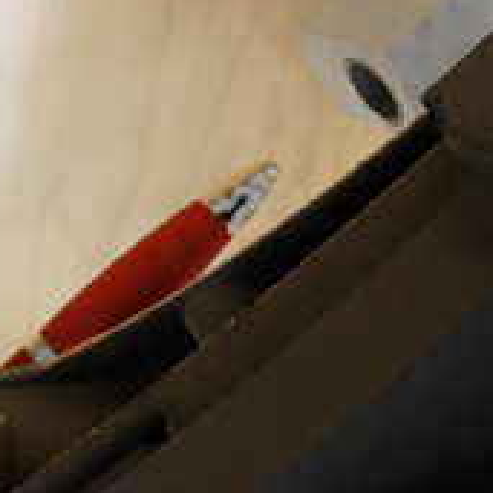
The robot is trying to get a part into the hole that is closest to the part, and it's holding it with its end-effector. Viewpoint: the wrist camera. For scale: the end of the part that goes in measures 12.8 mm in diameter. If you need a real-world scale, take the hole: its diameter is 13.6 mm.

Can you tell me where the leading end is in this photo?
(274, 164)
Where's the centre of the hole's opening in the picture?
(373, 92)
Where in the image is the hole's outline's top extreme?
(350, 64)
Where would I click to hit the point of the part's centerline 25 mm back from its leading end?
(174, 253)
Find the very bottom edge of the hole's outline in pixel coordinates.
(396, 119)
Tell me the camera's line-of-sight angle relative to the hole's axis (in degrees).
69°
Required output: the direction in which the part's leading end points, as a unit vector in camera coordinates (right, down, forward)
[0.75, -0.65, 0.14]
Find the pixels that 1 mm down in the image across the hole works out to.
5.2
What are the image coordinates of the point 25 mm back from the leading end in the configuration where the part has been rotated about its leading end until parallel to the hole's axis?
(170, 248)
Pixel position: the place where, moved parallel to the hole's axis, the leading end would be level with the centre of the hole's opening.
(363, 90)
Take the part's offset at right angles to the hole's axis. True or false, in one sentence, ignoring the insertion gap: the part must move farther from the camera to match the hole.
False, it must not move farther from the camera.
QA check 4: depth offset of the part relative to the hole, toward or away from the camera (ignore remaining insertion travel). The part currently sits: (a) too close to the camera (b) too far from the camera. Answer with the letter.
b
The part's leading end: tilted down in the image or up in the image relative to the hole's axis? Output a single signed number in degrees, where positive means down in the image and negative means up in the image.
-3
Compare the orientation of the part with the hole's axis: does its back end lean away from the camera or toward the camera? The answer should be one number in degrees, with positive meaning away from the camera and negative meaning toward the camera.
+1
